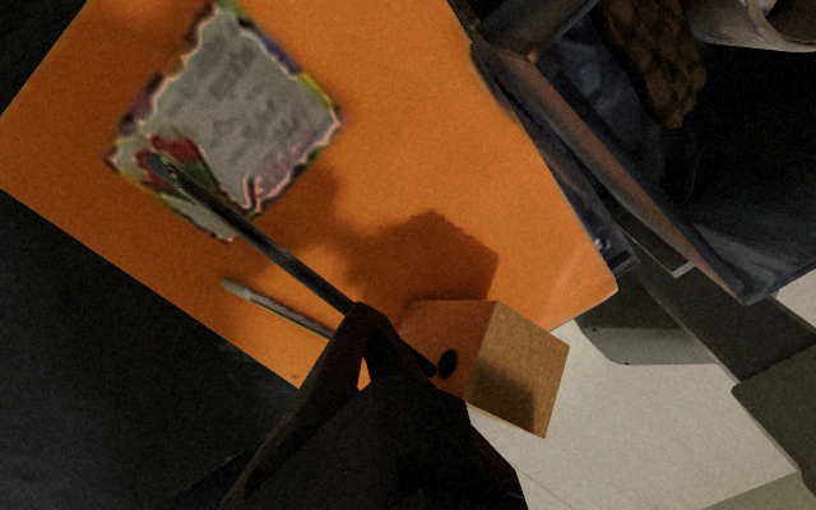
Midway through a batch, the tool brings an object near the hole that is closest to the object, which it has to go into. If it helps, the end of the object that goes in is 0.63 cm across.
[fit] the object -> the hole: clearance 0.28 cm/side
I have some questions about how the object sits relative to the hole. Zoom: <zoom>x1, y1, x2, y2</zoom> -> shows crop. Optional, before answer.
<zoom>380, 300, 510, 430</zoom>
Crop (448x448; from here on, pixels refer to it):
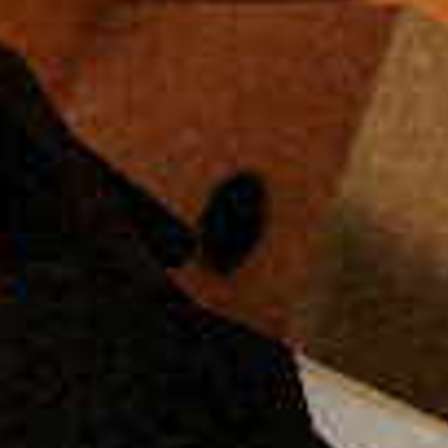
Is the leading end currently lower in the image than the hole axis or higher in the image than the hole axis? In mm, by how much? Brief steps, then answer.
Leading end at [187, 255], hole at [231, 221]
Gap along the axis ≈ 4.8 mm
Pushed straight in, it lands at [218, 270]
Its miss has a component of 49.5 px toward the bottom of the picture
Scale that way ≈ 8.48 px/mm
Offset = 49.5 / 8.48 = 5.8 mm
=> Lower, 5.8 mm
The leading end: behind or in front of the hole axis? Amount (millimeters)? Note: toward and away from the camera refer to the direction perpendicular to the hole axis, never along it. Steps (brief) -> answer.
Leading end at [187, 255], hole at [231, 221]
Gap along the axis ≈ 4.8 mm
Pushed straight in, it lands at [218, 270]
Its miss has a component of 7.7 px toward the viewer
Scale that way ≈ 4.78 px/mm
Offset = 7.7 / 4.78 = 1.6 mm
=> In front, 1.6 mm
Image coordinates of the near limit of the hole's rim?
[258, 234]
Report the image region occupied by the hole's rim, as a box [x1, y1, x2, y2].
[199, 175, 265, 269]
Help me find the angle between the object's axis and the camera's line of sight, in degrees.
68°
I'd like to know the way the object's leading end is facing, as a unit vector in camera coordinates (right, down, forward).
[0.77, 0.62, 0.15]
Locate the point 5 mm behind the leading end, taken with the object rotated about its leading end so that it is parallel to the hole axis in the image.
[154, 239]
